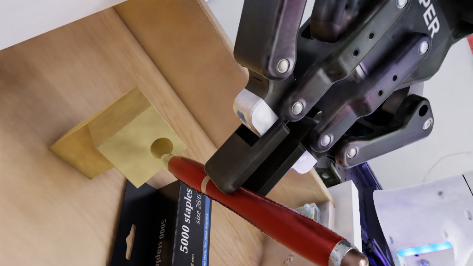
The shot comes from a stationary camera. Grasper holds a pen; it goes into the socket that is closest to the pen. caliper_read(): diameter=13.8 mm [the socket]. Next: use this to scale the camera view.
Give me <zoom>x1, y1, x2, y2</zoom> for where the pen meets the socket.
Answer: <zoom>110, 130, 210, 230</zoom>
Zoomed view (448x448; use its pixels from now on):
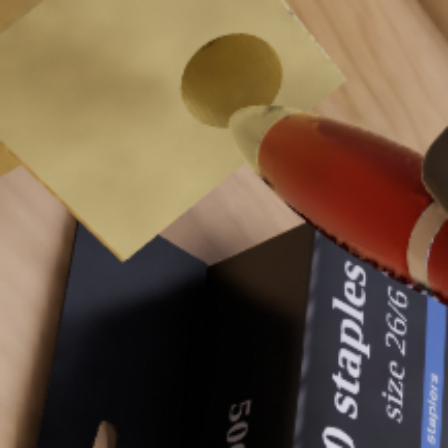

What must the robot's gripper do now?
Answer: Tilt the pen's back end 10° left and 10° toward the bottom of the picture, pivoting on its leading end. Shift the pen 1.4 mm right and 1.5 mm toward the top of the picture. Then slide it straight in.

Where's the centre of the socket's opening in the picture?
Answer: [232, 81]

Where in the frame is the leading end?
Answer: [241, 122]

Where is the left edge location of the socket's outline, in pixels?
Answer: [180, 91]

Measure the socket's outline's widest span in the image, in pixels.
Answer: 106 px

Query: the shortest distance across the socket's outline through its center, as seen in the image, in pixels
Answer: 89 px

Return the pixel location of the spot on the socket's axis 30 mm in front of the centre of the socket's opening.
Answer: [302, 186]

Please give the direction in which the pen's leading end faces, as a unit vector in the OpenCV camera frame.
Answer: [-0.57, -0.18, 0.80]

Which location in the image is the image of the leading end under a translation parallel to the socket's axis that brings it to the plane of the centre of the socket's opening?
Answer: [223, 93]

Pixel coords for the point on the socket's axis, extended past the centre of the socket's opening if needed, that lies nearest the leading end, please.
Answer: [251, 109]
